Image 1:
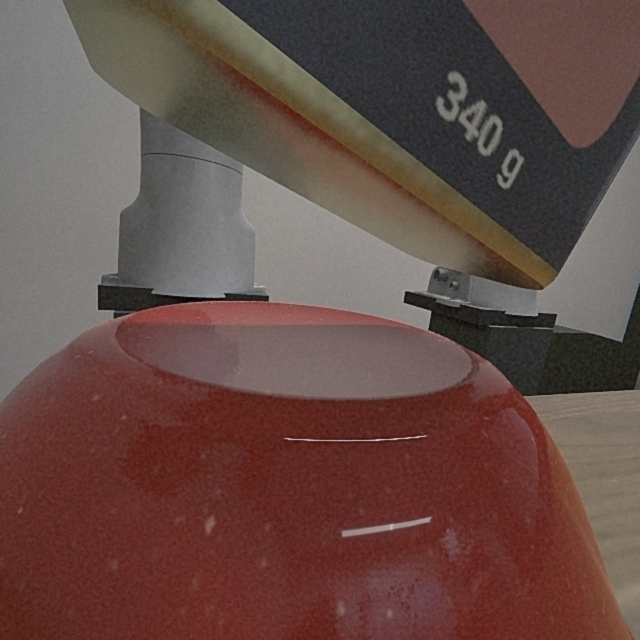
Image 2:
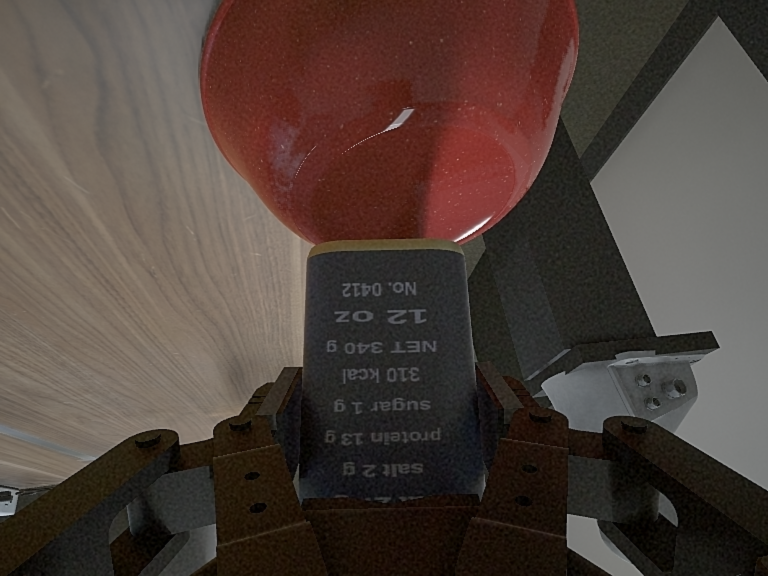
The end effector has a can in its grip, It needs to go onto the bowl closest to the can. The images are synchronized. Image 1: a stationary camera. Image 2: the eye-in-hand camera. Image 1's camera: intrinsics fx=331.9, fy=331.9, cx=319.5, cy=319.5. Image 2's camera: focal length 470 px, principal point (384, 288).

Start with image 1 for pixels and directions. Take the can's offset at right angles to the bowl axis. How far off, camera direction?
14 mm too close to the camera.
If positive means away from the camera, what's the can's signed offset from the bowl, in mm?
-14 mm
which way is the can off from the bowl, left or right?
right
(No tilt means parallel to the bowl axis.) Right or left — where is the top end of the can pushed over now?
It is pushed over to the right.
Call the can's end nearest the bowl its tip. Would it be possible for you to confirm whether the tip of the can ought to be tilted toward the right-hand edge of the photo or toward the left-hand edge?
It ought to be tilted toward the right-hand edge.
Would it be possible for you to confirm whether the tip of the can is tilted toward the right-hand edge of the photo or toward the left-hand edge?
It is tilted toward the left-hand edge.
